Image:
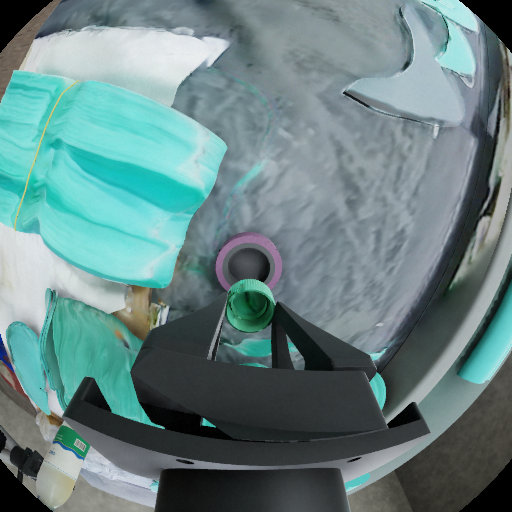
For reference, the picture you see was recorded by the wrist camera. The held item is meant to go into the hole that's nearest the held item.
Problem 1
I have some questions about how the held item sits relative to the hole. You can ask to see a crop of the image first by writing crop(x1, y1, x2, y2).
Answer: crop(160, 210, 300, 350)
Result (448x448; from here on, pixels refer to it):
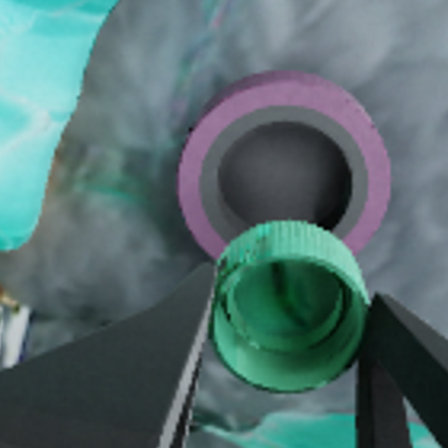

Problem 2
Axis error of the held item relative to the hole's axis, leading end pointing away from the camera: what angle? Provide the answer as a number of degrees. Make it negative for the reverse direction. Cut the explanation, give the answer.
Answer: +3

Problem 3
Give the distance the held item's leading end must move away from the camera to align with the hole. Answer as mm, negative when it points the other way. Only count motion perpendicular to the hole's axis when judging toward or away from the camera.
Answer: -10

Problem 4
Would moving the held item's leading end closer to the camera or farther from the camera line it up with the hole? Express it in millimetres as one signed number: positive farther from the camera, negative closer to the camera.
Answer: -10
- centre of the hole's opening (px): (284, 187)
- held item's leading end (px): (286, 288)
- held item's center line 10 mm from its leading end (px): (287, 310)
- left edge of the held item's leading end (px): (211, 295)
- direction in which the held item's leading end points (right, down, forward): [-0.06, -0.25, 0.97]
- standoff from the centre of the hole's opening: 33 mm
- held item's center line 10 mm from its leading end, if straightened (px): (288, 312)
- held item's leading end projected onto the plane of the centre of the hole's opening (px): (280, 224)
